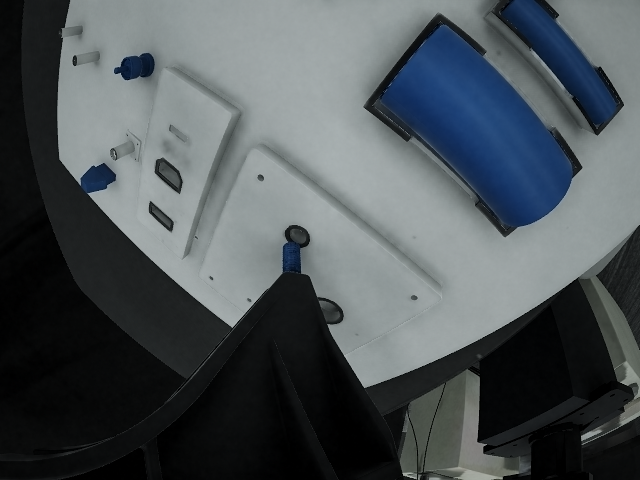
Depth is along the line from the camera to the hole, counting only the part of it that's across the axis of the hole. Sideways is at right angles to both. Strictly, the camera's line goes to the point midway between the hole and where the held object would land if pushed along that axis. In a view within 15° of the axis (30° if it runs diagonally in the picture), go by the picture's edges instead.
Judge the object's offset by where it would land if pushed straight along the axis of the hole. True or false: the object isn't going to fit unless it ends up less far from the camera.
True
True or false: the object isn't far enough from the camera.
False
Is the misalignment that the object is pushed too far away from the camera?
Yes
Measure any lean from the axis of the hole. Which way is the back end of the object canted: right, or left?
It's canted right.
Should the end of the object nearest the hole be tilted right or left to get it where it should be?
right
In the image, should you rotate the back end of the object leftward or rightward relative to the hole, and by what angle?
Leftward, 26°
